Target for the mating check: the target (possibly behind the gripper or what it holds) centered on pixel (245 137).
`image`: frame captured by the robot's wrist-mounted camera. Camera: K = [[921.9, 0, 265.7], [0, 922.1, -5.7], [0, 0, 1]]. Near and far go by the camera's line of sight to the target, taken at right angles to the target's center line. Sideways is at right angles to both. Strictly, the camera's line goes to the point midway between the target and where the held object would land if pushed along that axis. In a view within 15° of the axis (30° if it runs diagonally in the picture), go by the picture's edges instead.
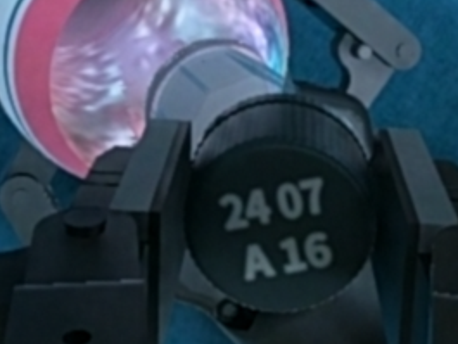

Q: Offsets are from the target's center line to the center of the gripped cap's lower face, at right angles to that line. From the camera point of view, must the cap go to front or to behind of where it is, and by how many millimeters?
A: To front, 5.8 mm

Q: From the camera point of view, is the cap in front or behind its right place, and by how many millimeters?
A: Behind, 5.8 mm

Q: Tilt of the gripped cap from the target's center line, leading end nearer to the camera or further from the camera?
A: Further

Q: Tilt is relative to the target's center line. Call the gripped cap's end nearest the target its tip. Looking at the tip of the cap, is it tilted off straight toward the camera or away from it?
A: Away

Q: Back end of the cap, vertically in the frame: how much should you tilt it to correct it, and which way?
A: 19°, up

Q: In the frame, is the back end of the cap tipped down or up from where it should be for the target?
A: down

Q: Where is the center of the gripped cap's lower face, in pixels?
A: (280, 176)

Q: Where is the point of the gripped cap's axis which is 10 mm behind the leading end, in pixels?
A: (279, 203)

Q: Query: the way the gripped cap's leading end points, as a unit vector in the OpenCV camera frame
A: [0.02, -0.25, 0.97]

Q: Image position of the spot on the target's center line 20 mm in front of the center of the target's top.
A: (296, 184)

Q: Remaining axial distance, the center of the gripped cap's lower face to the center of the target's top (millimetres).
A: 7.3 mm

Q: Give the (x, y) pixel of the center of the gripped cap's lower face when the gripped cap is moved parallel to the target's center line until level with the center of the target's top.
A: (262, 160)

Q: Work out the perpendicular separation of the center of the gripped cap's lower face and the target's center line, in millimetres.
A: 5.9
